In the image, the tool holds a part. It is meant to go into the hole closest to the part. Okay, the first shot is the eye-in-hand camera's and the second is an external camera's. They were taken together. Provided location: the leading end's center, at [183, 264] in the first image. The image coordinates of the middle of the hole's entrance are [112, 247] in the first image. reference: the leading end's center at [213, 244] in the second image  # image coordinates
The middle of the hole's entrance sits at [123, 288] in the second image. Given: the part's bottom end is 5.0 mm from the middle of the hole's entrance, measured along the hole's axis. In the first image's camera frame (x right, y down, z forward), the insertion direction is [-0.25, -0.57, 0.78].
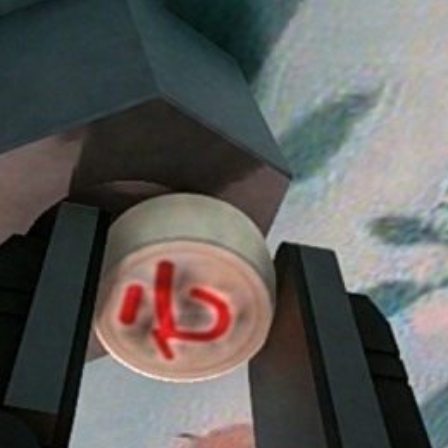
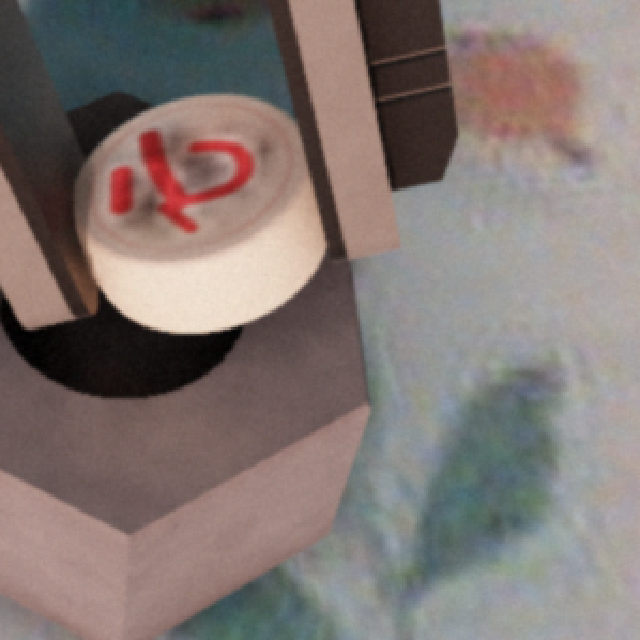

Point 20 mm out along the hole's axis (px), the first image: [140, 369]
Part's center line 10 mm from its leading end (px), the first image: [183, 312]
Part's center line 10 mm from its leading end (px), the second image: [189, 174]
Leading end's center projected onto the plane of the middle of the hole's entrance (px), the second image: [209, 272]
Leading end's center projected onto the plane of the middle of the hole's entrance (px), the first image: [175, 237]
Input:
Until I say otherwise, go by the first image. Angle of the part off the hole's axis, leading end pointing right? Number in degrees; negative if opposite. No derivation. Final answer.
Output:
+12
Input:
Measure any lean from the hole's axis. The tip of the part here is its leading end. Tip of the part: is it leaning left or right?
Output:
Right.
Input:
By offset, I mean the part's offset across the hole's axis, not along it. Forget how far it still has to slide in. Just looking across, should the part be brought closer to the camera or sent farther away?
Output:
closer
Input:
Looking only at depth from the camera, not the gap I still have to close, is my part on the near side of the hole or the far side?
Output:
It's on the far side.
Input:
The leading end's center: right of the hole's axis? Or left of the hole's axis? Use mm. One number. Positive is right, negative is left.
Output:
+9.1
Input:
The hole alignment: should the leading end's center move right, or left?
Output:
Left
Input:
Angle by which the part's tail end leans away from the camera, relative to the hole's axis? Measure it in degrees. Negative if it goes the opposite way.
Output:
-15
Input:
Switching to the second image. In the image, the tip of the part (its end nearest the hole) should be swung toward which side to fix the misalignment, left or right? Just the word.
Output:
left
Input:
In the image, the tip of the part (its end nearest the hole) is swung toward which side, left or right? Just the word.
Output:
right
